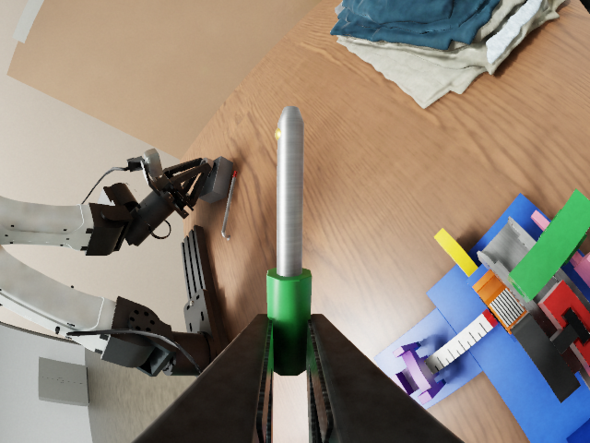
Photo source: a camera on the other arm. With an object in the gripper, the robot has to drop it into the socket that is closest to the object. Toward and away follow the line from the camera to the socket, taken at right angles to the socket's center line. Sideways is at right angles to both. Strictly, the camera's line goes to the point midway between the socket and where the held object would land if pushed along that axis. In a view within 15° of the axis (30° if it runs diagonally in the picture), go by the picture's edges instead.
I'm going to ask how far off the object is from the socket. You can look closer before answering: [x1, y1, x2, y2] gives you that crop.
[160, 110, 260, 210]
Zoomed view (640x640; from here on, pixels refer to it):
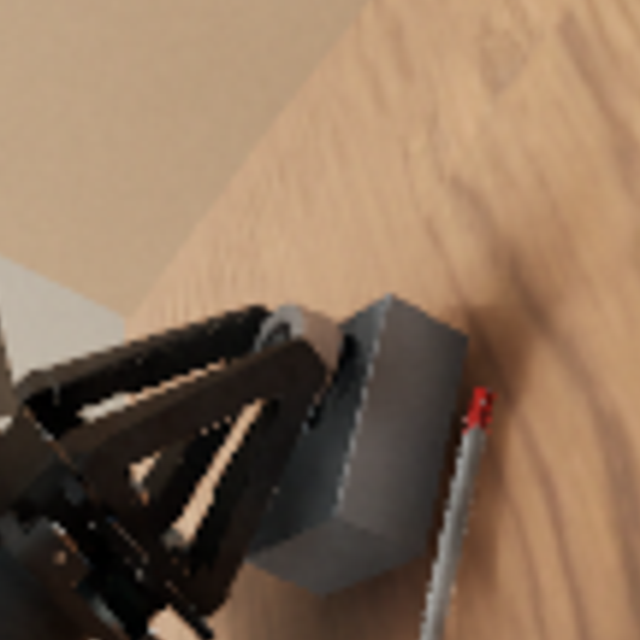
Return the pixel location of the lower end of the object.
[313, 363]
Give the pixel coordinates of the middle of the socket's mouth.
[328, 381]
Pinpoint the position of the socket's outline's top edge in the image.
[352, 335]
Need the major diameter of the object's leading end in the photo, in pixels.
100
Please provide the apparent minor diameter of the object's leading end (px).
45
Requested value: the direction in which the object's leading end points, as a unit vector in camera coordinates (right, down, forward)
[0.64, 0.19, 0.75]
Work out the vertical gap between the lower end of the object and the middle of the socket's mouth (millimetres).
6.5
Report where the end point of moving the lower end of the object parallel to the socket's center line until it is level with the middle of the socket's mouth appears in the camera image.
[330, 372]
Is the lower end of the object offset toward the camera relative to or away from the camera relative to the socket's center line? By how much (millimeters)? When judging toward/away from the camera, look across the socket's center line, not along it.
Unclear from this view: somewhere between 10.0 mm toward and 9.0 mm away. I'd look again from closer, or from another side.
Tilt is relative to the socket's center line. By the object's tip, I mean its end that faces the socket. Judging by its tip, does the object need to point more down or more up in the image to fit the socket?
down
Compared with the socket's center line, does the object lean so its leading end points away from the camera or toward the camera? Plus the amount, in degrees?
5° away
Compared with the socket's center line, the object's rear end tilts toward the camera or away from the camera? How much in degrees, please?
5° toward
